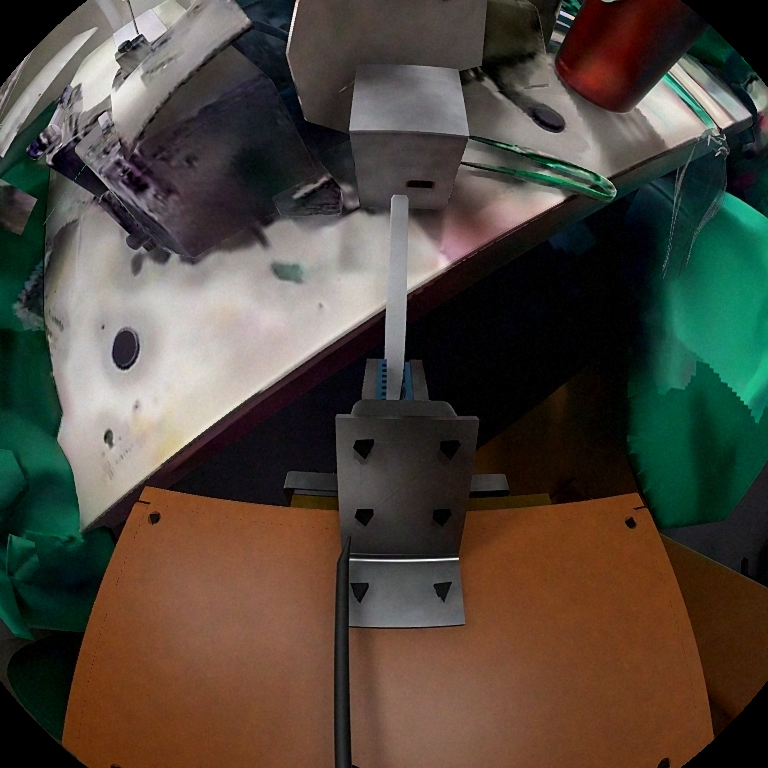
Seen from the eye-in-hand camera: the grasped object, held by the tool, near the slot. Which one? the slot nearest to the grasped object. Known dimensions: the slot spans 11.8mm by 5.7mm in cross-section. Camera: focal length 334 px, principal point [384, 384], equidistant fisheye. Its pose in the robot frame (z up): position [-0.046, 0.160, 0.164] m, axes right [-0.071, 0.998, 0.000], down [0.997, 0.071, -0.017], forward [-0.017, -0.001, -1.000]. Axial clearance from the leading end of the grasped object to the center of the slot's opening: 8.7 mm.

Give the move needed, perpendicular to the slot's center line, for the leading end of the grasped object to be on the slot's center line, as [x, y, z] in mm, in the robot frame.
[-0.5, 10.0, -1.9]
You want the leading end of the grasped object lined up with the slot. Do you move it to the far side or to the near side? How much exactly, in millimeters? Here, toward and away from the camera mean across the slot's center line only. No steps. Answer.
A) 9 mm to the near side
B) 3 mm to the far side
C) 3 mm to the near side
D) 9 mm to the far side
B
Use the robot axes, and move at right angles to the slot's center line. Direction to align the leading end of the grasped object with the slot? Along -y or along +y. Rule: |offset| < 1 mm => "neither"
+y
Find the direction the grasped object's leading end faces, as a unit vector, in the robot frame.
[-0.96, -0.05, 0.28]
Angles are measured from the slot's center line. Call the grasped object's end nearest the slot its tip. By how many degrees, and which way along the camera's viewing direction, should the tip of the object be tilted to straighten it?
16° away from the camera
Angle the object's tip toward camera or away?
away
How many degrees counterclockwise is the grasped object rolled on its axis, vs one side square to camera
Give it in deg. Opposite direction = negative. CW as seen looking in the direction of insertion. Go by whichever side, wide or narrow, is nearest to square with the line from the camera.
-2
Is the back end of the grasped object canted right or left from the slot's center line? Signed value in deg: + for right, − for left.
-1
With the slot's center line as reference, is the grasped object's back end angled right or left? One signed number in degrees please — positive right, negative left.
-1
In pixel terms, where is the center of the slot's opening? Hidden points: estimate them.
[420, 184]
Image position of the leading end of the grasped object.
[399, 195]
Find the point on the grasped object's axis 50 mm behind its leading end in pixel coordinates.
[397, 298]
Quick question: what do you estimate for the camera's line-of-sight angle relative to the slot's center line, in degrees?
55 degrees
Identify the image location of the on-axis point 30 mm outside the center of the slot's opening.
[421, 236]
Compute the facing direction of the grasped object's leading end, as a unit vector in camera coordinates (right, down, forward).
[0.02, -0.96, -0.27]
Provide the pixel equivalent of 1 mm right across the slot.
2.1
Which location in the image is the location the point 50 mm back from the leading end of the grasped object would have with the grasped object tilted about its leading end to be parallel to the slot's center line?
[399, 294]
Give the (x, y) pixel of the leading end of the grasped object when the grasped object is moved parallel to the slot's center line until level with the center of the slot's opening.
[399, 181]
